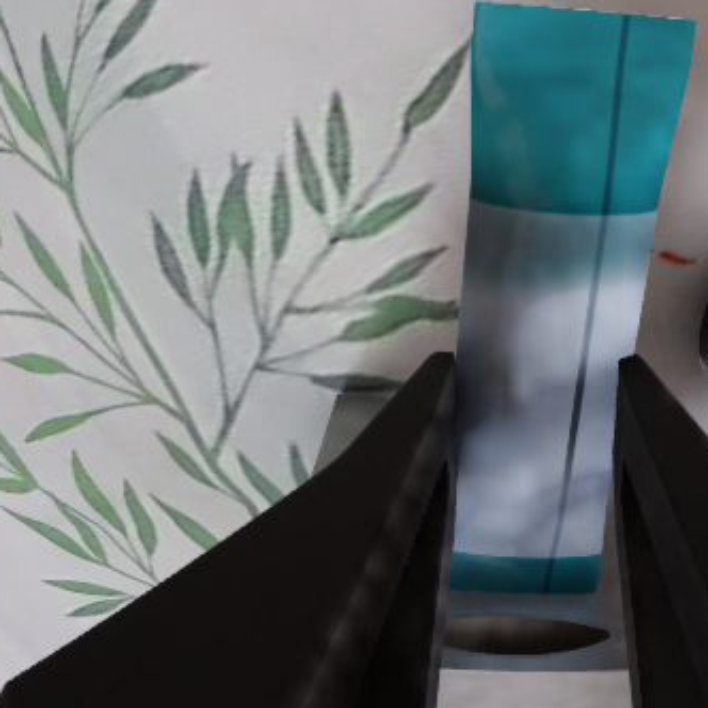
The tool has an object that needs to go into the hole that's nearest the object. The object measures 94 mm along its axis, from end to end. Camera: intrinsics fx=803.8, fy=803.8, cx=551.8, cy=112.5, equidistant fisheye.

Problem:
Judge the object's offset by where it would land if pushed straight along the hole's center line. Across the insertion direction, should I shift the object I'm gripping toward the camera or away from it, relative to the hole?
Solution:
I should shift it toward the camera.

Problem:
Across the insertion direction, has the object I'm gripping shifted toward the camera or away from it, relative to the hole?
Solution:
It has shifted away from the camera.

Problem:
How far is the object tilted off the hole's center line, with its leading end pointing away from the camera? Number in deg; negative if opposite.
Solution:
4

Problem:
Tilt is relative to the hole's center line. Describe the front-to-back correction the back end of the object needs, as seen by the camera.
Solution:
Leaning away from the camera

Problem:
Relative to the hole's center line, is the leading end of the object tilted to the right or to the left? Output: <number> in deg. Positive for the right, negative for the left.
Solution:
-1

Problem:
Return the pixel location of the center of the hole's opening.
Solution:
[512, 635]

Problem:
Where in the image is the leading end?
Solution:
[517, 591]

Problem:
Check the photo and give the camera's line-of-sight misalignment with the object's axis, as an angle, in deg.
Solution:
40°

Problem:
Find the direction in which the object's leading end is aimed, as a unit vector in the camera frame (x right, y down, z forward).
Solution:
[-0.10, 0.96, 0.27]

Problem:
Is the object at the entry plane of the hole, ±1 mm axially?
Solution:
Yes

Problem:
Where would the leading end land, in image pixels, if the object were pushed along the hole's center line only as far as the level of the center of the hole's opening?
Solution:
[517, 594]
